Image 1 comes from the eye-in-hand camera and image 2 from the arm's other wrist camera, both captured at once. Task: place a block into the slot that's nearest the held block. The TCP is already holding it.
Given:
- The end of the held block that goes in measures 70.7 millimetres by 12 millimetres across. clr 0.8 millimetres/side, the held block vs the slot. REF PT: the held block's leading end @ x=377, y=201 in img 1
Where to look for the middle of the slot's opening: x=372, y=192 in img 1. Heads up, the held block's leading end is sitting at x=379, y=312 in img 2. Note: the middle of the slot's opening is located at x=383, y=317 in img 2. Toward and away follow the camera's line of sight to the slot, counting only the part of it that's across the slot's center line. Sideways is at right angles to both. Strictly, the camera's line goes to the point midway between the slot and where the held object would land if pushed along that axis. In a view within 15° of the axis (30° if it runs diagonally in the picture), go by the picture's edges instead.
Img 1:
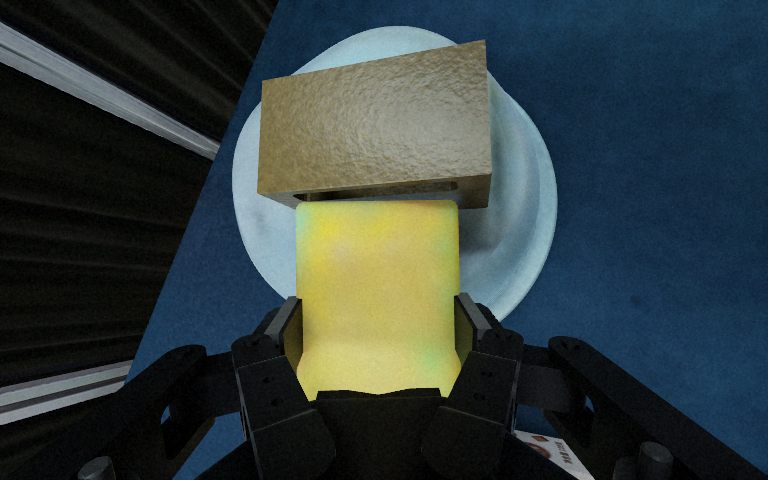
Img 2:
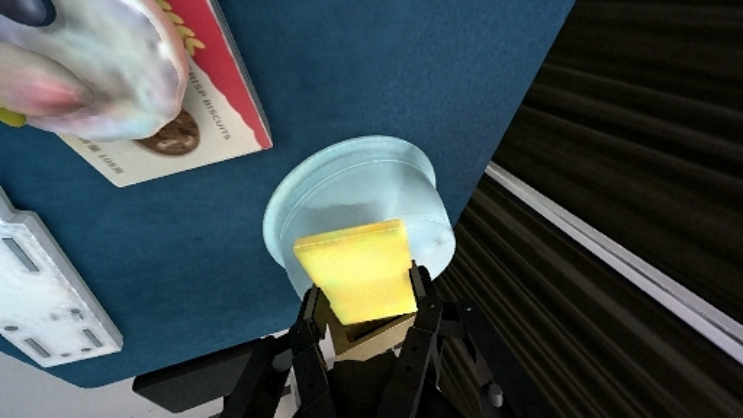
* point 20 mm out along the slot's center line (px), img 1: x=372, y=238
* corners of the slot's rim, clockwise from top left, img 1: x=289, y=194, x=456, y=180, x=458, y=190, x=304, y=202
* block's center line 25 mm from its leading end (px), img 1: x=377, y=257
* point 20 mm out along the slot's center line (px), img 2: x=379, y=309
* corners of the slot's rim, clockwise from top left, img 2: x=343, y=328, x=414, y=293, x=422, y=306, x=348, y=344
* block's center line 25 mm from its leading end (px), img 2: x=374, y=298
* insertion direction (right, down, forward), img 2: [0.19, 0.67, 0.72]
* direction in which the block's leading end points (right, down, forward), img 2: [0.21, 0.75, 0.62]
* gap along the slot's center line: 3.0 mm
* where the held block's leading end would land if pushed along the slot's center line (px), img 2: x=380, y=314
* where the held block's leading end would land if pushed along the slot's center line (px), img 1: x=377, y=194
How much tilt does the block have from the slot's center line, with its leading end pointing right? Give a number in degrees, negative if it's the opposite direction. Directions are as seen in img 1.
0
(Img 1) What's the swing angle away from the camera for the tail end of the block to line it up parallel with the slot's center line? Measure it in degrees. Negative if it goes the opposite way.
-8
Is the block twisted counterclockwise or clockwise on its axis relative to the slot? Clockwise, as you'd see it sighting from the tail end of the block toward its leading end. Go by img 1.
clockwise
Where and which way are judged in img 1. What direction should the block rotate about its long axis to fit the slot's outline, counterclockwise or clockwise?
counterclockwise
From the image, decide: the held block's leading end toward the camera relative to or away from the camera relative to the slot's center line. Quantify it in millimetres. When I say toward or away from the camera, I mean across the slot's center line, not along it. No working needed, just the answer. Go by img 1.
3.4 mm away
